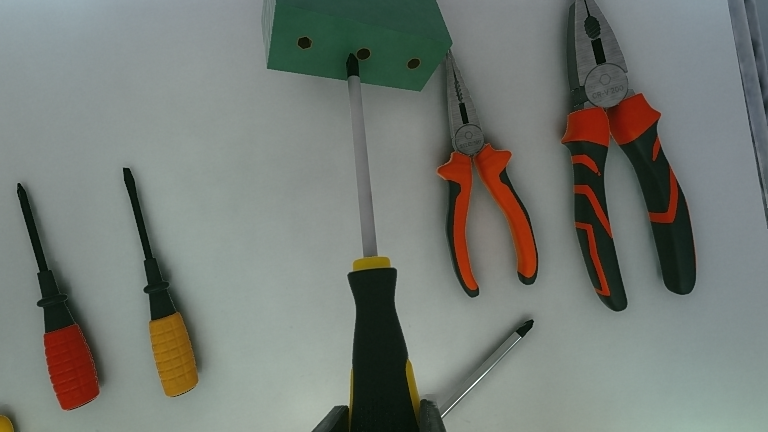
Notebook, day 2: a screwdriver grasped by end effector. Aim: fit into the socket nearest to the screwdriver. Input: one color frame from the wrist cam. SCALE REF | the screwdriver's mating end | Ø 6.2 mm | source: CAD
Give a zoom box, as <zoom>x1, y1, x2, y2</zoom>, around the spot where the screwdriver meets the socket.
<zoom>300, 30, 400, 130</zoom>
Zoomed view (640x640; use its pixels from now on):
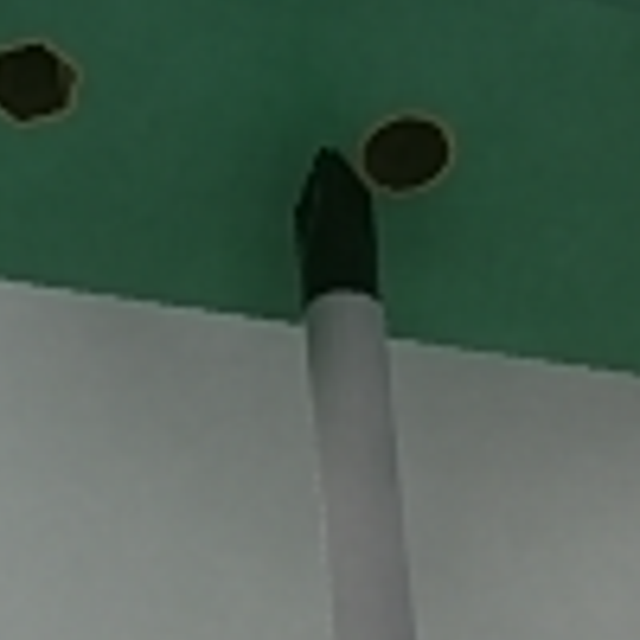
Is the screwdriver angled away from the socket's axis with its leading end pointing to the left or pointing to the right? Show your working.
Leading end at (328, 155)
30 mm back along its center line: (361, 498)
If it were straight, that would be at (401, 460)
The difference has a component of 50.0 px to the left
At about 13.52 px/mm, that's 50.0 / 13.52 = 3.7 mm
Its tail end leans asin(3.7 / 30) = 7° that way, so its leading end points to the right
So: right
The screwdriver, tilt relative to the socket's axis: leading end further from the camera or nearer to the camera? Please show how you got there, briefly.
Leading end at (328, 155)
30 mm back along its center line: (361, 498)
If it were straight, that would be at (401, 460)
The difference has a component of 31.0 px further from the camera
At about 9.03 px/mm, that's 31.0 / 9.03 = 3.4 mm
Its tail end leans asin(3.4 / 30) = 7° that way, so its leading end points nearer to the camera
So: nearer
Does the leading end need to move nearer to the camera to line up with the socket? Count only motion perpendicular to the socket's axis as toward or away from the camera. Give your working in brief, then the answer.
Leading end at (328, 155), socket at (405, 154)
Gap along the axis ≈ 0.6 mm
Pushed straight in, it lands at (326, 149)
Its miss has a component of 25.8 px nearer to the camera
Scale that way ≈ 10.26 px/mm
Offset = 25.8 / 10.26 = 2.5 mm
So: no
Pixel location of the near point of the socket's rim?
(397, 119)
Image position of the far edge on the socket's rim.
(413, 188)
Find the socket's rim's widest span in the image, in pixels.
88
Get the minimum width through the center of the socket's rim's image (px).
70
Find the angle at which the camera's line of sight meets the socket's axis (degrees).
44
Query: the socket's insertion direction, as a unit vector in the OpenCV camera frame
[-0.21, -0.91, 0.35]
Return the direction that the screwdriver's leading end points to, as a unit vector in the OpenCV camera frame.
[-0.10, -0.97, 0.23]
